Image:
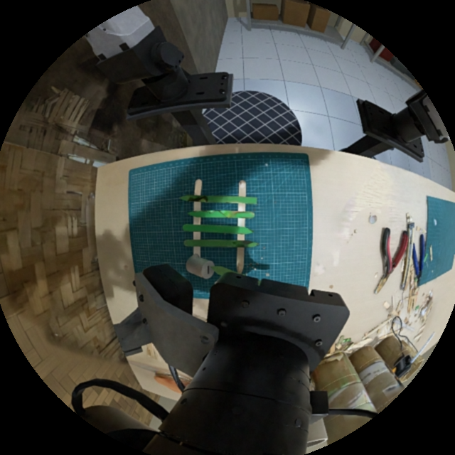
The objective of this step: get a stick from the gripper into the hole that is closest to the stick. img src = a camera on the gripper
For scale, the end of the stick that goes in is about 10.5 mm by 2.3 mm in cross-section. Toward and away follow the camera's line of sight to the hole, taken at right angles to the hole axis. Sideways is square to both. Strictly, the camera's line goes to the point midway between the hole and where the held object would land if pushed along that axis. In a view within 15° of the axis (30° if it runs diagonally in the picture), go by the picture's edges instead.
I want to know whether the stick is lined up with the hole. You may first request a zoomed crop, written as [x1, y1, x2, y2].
[160, 220, 260, 320]
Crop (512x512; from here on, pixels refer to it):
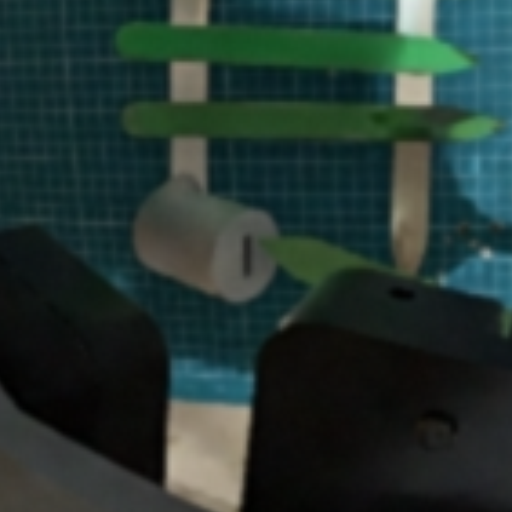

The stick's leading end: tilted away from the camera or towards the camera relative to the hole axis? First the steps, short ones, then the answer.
If it were straight, the stick would be seen about 48° from end-on
It's seen about 58° from end-on
Its rear end leans 58 - 48 = 10° away from the camera, so its leading end points towards the camera
Final answer: Towards
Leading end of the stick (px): (258, 240)
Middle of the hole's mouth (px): (247, 256)
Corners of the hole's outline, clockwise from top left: (242, 236), (251, 233), (251, 275), (243, 278)
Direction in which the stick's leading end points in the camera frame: [-0.84, -0.20, 0.50]
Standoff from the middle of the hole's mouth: 1.8 mm
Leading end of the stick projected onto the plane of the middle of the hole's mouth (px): (253, 238)
